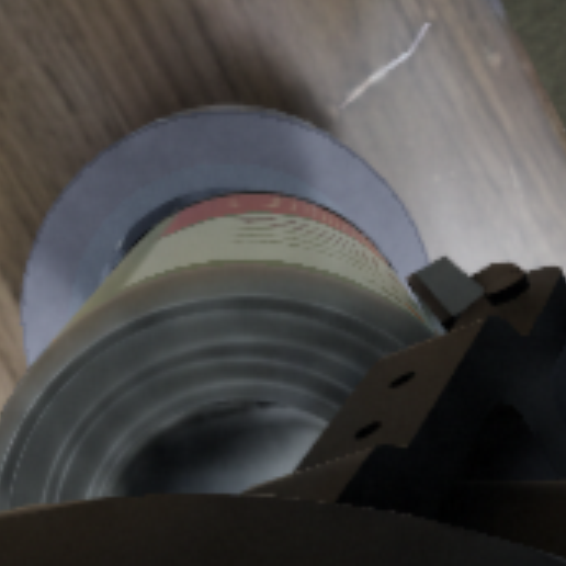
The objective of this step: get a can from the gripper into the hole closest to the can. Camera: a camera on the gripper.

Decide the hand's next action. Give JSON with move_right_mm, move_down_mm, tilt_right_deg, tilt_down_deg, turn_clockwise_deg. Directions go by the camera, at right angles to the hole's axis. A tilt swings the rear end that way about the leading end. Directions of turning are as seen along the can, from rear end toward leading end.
{"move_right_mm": -6.1, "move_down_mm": 5.2, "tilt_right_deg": 1, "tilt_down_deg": 1, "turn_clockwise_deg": 0}
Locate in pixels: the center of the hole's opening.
(227, 322)
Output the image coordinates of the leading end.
(253, 350)
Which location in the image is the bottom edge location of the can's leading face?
(252, 501)
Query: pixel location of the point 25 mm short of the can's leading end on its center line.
(252, 380)
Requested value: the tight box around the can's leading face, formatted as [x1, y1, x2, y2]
[95, 190, 413, 500]
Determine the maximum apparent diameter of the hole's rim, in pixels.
268
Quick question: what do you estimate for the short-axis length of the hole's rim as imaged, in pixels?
260
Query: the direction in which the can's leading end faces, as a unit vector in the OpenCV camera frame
[0.04, -0.21, 0.98]
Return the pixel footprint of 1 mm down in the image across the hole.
3.9
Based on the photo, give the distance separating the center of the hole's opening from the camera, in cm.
27.5 cm
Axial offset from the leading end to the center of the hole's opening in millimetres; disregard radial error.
Can't tell exactly when looking along the axis: about 24 to 53 mm. A look from the side would settle it.
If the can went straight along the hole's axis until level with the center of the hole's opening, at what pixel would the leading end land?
(252, 302)
